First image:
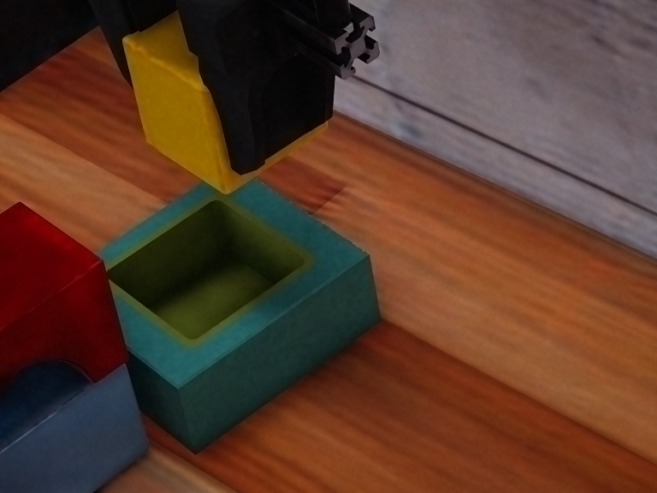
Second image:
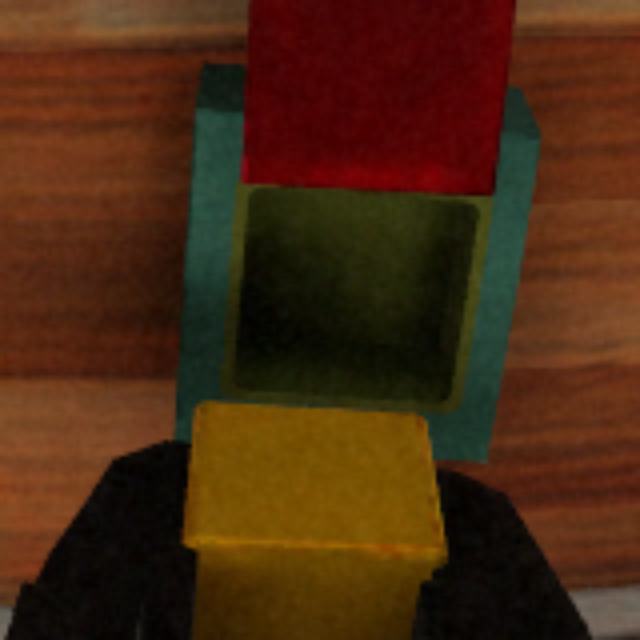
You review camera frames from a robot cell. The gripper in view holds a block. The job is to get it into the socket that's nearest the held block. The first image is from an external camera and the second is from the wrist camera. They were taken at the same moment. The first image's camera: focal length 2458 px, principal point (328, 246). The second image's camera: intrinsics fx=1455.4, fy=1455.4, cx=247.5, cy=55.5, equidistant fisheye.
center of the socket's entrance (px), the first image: (204, 267)
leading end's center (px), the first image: (237, 136)
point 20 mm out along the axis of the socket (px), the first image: (188, 201)
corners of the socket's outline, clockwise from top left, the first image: (102, 274), (216, 197), (308, 261), (192, 342)
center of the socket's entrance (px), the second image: (353, 299)
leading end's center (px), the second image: (302, 498)
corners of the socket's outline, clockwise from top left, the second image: (249, 186), (480, 203), (449, 403), (232, 389)
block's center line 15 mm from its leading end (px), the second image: (303, 570)
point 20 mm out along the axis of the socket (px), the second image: (359, 368)
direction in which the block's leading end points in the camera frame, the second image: [0.02, -0.32, 0.95]
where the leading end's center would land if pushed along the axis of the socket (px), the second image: (300, 365)
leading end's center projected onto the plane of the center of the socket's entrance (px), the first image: (263, 253)

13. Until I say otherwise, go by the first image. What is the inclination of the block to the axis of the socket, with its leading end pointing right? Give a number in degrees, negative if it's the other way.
0

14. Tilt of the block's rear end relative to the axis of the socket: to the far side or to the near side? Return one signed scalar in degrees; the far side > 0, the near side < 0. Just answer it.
1

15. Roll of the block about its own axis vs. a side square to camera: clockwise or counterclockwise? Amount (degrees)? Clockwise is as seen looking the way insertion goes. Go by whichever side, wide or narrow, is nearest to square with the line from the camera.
counterclockwise, 32°

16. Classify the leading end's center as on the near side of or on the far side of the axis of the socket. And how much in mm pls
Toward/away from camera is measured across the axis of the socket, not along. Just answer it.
far side, 0.2 mm

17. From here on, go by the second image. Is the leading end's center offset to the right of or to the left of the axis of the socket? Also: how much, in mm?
left, 8.3 mm

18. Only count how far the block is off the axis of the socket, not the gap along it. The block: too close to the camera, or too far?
Too far
